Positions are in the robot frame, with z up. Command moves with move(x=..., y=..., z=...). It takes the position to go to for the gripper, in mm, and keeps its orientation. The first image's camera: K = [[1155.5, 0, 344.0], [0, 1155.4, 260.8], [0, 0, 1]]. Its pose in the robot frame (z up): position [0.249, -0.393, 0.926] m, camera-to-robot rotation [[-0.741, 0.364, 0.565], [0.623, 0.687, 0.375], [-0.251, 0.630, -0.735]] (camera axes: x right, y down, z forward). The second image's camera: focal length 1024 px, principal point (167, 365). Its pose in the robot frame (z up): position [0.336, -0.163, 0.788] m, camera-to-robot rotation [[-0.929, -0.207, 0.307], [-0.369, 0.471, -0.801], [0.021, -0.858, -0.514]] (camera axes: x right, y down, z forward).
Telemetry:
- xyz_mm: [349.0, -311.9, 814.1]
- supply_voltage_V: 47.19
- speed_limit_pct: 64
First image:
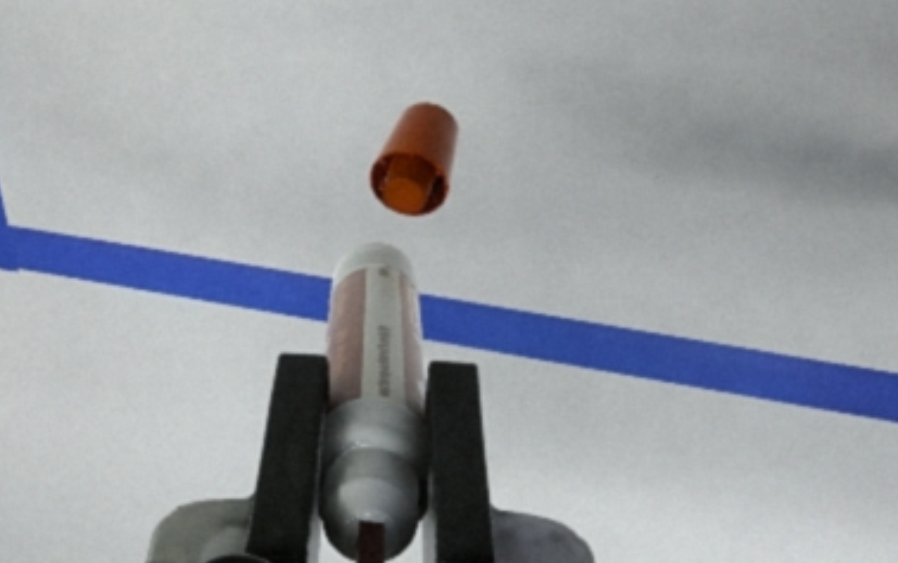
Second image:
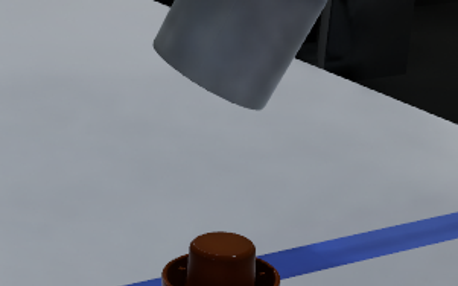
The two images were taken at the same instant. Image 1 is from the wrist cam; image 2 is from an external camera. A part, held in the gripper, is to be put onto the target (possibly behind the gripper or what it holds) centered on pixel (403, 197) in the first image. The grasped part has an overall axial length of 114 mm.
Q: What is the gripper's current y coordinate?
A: -311.9

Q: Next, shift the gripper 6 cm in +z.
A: move(x=349.0, y=-311.9, z=874.1)

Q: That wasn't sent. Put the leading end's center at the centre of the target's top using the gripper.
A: move(x=346.5, y=-314.3, z=788.9)
